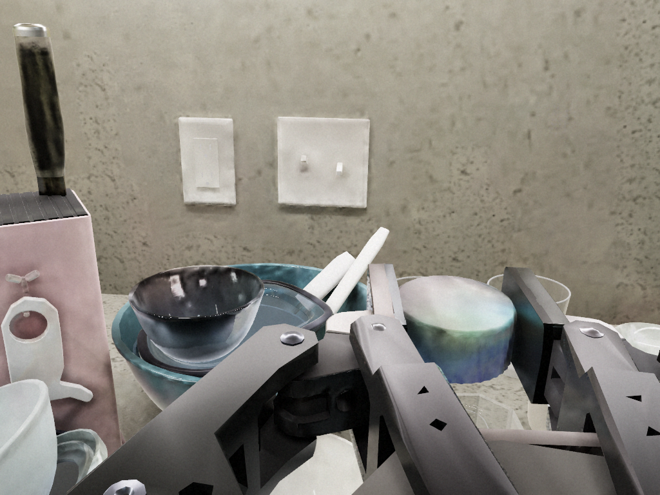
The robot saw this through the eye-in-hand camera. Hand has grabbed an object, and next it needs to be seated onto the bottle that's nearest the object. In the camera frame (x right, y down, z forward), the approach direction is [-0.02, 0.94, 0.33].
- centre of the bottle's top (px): (472, 419)
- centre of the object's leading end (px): (449, 348)
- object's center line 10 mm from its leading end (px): (452, 317)
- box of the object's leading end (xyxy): [388, 318, 511, 385]
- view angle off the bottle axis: 56°
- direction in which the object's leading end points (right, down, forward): [-0.03, 0.92, 0.40]
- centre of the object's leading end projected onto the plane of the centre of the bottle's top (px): (443, 404)
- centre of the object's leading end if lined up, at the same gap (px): (479, 361)
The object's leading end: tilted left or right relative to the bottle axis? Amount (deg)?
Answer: 1° left
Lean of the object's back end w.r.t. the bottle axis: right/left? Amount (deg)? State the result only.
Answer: 1° right
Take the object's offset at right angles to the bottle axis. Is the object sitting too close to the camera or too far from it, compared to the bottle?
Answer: Too far
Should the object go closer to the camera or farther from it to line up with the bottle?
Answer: Closer
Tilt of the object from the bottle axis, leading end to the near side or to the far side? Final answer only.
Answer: far side
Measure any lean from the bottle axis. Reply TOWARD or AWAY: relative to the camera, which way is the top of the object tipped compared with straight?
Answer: TOWARD
